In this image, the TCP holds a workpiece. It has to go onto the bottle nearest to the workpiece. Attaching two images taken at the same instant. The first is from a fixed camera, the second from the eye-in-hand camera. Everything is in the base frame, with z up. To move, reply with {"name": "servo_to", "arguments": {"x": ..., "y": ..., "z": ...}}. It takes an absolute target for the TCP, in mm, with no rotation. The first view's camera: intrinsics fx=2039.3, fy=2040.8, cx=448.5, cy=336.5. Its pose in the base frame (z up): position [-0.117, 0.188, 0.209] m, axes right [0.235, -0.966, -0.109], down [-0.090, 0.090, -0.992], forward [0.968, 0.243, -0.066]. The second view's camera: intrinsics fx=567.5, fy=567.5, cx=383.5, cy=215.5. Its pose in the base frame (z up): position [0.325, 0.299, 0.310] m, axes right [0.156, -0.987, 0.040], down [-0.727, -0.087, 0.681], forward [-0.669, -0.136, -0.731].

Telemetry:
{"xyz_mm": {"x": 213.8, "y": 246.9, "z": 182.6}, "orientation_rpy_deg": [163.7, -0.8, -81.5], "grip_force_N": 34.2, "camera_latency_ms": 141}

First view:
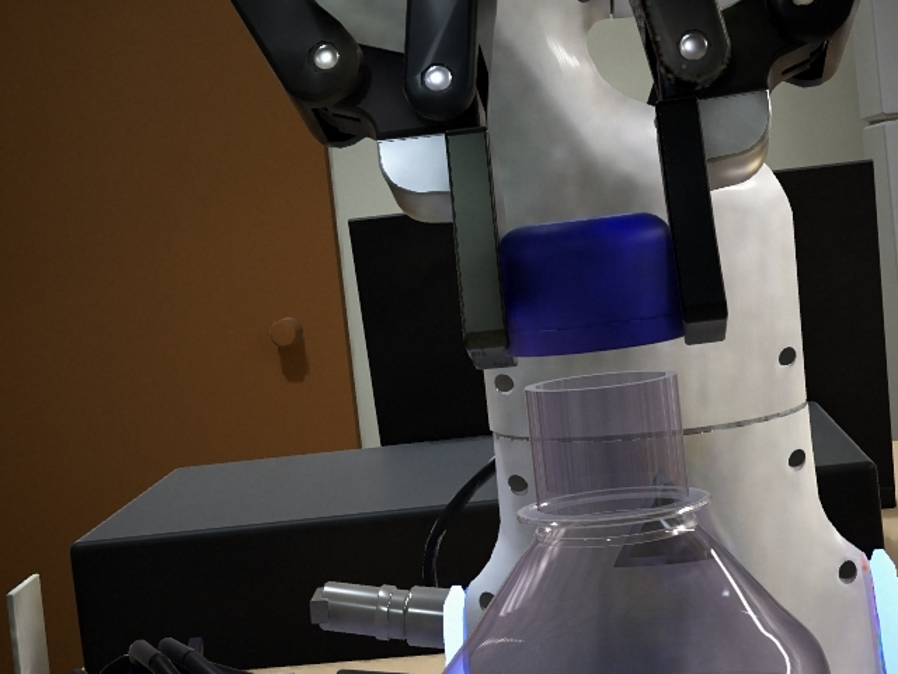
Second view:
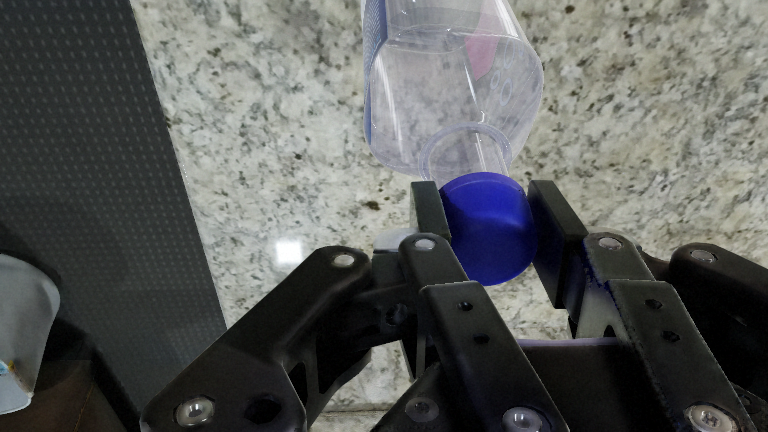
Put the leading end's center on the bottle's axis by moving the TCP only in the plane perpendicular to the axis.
{"name": "servo_to", "arguments": {"x": 212.0, "y": 246.3, "z": 182.6}}
